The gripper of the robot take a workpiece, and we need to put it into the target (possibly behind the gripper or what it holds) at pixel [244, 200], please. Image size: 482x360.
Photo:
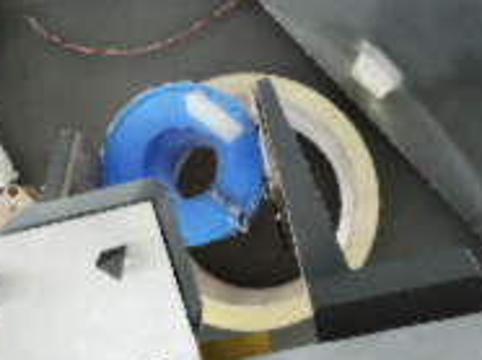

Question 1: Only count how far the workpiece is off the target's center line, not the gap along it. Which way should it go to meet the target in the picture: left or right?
Right
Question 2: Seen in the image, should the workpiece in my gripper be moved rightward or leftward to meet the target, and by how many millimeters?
Rightward, 15.7 mm
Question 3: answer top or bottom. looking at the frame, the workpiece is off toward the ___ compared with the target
top
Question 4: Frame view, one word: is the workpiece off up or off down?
up
